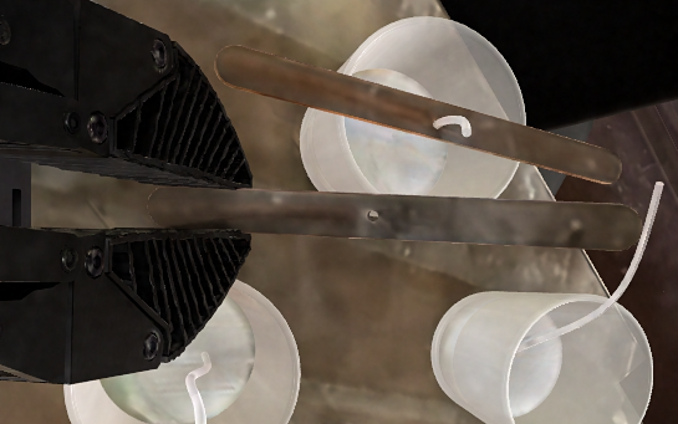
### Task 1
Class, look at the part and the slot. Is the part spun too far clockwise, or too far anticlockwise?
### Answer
anticlockwise
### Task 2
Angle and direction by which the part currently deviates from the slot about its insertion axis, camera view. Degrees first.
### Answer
10° counterclockwise
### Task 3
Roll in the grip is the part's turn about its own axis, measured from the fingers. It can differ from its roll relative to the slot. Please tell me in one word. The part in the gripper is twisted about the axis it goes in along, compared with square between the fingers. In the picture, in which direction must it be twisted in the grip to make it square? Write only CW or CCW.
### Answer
CW
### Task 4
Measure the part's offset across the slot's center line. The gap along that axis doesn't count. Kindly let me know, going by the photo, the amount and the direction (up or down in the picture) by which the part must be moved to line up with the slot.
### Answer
Down, 2.5 mm
